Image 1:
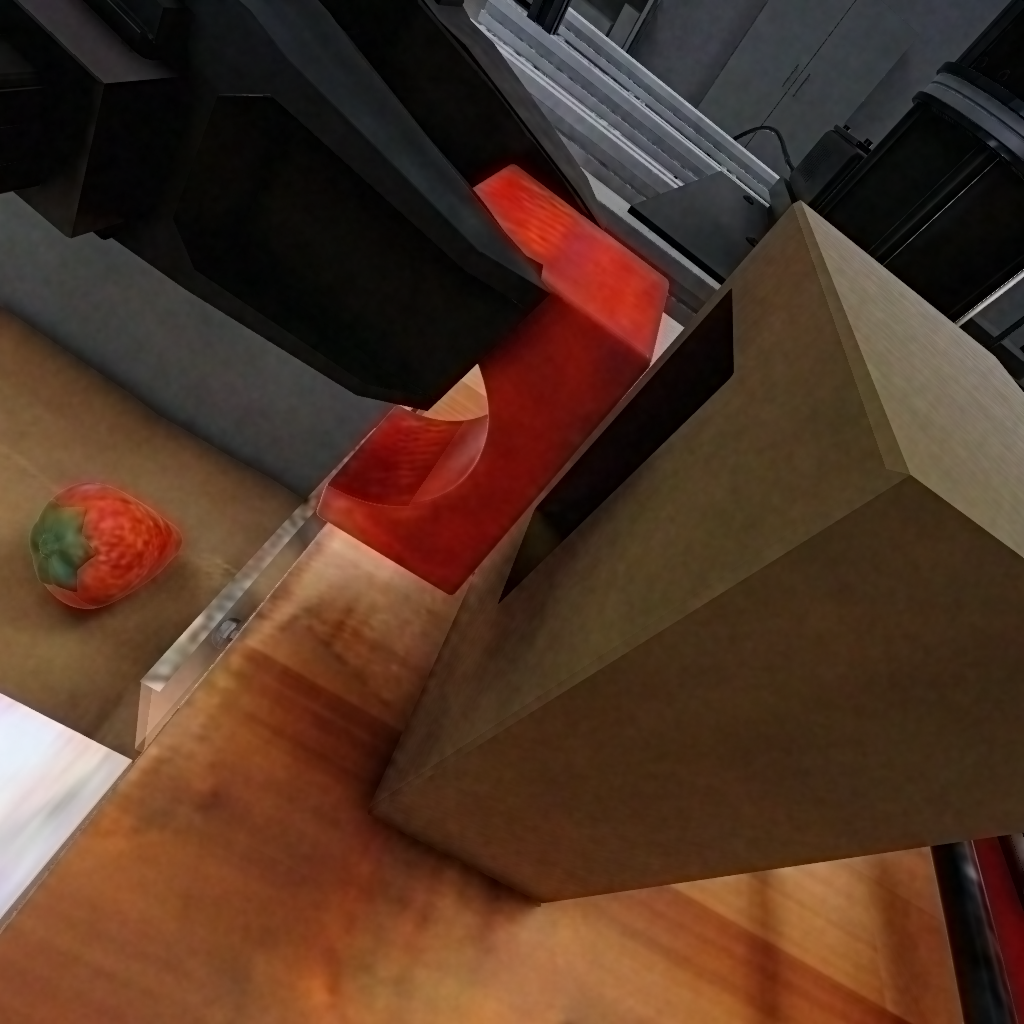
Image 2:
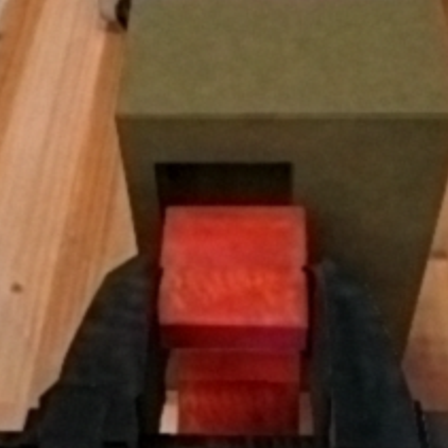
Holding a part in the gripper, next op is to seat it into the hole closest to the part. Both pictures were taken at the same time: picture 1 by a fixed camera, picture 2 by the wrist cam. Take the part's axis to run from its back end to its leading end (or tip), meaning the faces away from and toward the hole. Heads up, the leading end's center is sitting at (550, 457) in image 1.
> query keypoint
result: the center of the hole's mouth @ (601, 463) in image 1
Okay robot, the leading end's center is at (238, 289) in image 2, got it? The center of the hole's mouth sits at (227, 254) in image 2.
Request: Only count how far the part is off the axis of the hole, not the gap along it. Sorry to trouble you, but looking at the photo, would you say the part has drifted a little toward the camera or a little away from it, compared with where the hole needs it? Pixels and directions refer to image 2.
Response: away
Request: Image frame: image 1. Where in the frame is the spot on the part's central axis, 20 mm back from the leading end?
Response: (451, 392)
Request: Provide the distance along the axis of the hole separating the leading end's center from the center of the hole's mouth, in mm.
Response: 8.2 mm
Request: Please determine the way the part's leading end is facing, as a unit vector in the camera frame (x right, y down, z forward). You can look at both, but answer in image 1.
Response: [0.84, 0.53, 0.14]
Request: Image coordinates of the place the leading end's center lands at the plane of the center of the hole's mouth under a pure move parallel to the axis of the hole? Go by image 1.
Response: (589, 482)
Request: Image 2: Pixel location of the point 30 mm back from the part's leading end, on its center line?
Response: (235, 405)
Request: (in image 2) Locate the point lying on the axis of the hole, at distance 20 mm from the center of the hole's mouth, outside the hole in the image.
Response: (225, 324)
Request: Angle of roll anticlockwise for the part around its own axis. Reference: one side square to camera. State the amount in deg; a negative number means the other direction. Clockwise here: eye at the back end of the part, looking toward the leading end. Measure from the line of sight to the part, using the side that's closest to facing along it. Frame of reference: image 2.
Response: 2
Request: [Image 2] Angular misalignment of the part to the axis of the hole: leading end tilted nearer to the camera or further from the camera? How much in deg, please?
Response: 0 deg
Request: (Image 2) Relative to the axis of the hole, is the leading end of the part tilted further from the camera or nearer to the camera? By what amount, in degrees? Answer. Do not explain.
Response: 0 deg
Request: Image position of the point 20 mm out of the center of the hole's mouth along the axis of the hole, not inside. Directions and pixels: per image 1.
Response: (505, 399)
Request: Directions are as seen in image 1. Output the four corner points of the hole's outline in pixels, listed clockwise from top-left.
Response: (732, 286), (733, 374), (497, 605), (534, 508)
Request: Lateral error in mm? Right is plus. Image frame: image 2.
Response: 2.8 mm
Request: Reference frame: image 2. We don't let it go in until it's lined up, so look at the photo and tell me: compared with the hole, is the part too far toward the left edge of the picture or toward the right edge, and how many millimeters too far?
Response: Toward the right edge, 2.8 mm
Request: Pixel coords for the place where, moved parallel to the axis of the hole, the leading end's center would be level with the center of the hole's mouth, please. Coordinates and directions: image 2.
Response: (239, 262)
